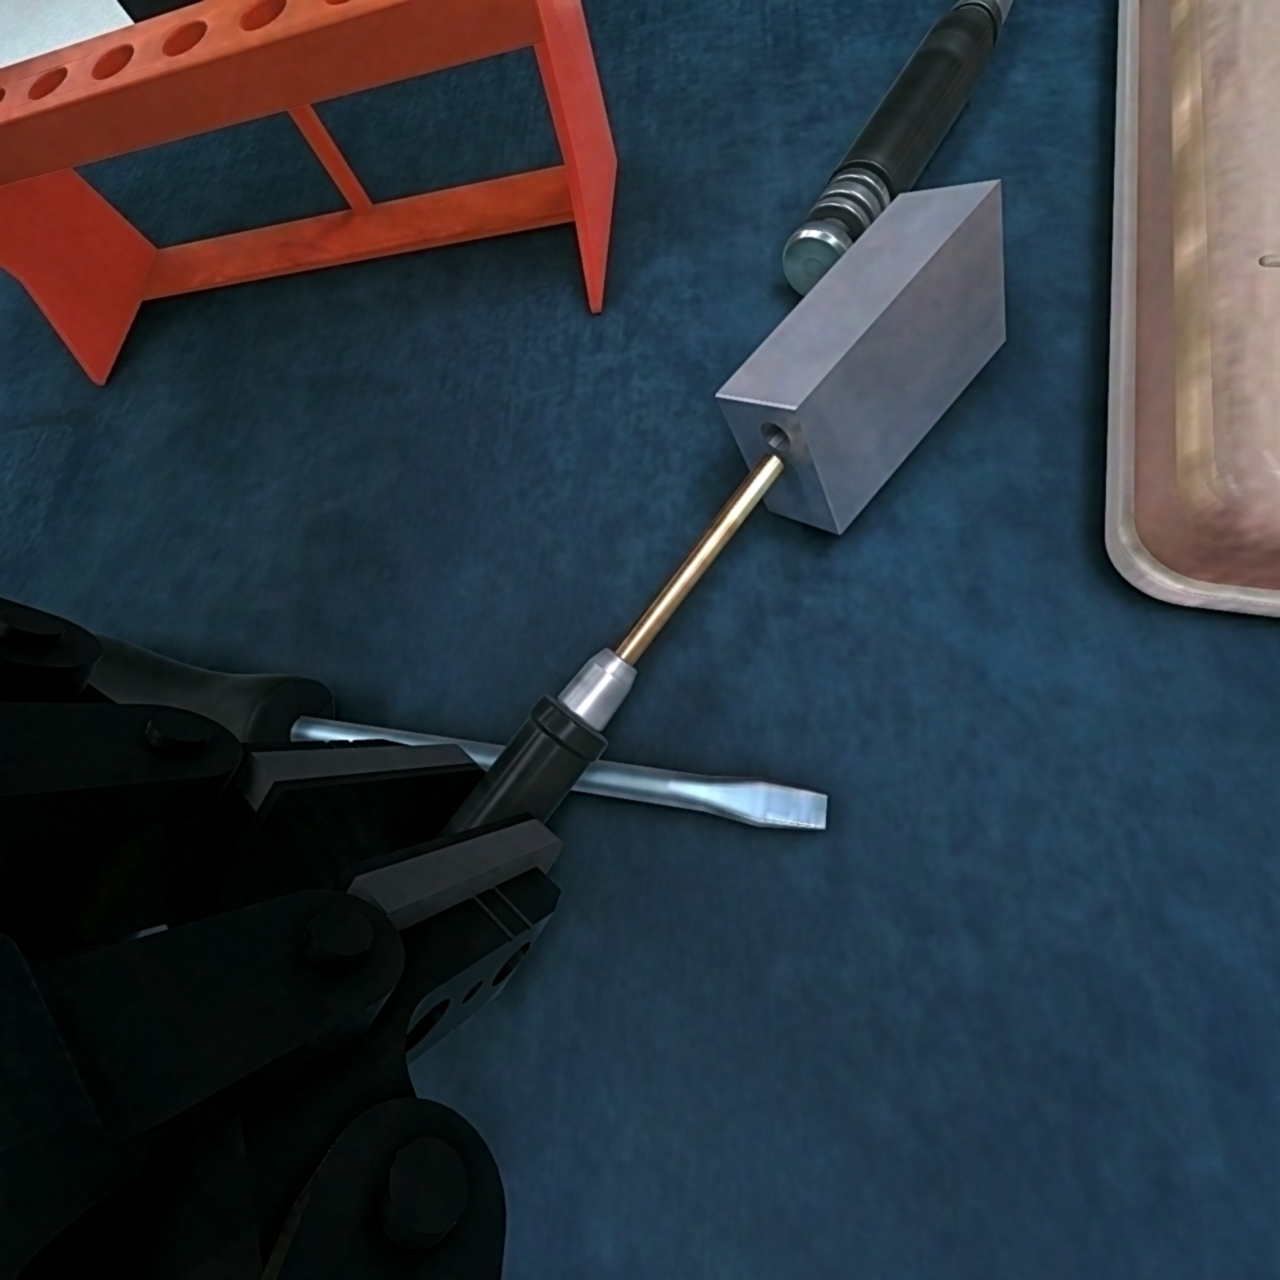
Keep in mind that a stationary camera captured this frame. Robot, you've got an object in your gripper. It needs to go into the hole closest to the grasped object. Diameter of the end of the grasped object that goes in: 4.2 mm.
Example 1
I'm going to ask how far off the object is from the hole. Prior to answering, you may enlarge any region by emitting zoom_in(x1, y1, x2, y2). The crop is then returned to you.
zoom_in(660, 340, 890, 570)
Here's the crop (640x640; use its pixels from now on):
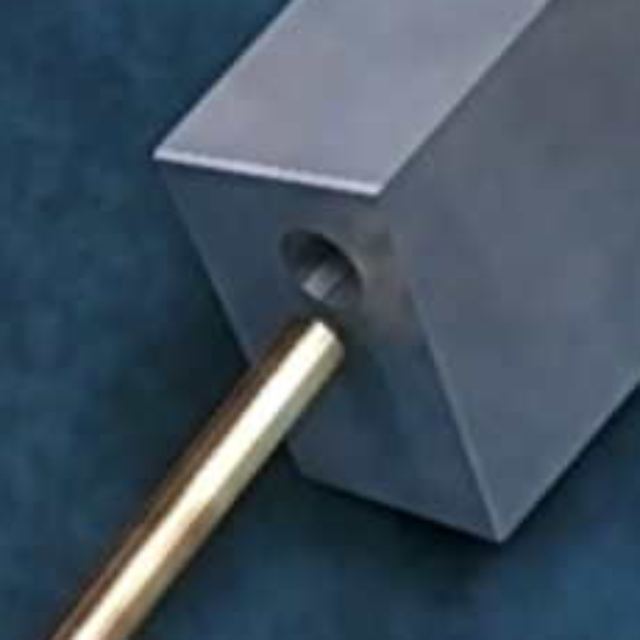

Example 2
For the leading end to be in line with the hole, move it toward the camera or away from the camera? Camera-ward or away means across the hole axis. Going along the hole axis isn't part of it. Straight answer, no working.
toward

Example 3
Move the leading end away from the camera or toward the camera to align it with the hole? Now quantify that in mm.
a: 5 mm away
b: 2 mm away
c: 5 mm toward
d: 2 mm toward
d

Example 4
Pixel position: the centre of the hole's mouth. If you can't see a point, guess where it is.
[321, 269]

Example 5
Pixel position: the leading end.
[324, 327]

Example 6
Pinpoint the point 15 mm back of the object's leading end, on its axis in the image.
[182, 513]

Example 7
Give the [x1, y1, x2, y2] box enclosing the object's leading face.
[296, 303, 353, 351]

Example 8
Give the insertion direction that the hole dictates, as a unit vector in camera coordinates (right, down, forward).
[0.66, -0.75, 0.11]

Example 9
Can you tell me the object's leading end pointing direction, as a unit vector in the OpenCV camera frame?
[0.61, -0.79, 0.09]

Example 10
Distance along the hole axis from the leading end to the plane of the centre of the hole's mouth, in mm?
1 mm

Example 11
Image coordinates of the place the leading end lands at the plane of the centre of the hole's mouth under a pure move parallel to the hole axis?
[338, 312]

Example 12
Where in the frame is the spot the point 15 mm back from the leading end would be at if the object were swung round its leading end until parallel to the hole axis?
[171, 501]
